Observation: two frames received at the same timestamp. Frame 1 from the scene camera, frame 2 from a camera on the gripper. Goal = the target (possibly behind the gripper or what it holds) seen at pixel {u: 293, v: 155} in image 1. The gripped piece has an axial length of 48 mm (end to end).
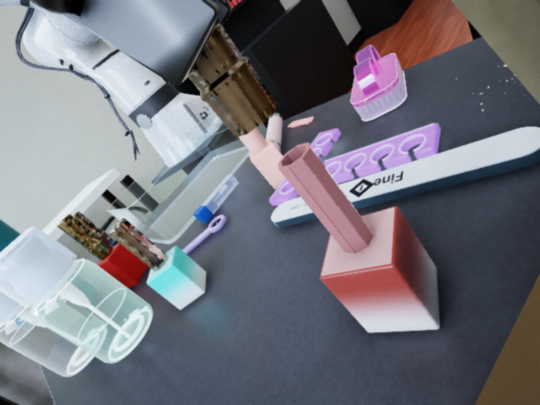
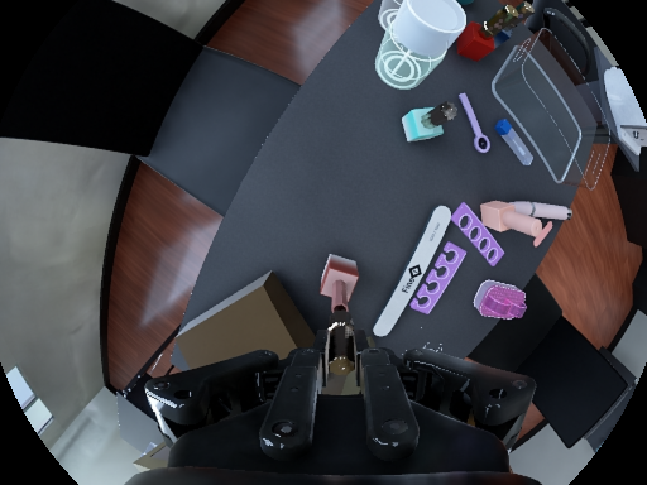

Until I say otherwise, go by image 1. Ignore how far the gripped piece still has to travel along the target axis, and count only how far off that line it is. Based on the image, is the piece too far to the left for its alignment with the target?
Yes

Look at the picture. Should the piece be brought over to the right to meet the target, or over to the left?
right
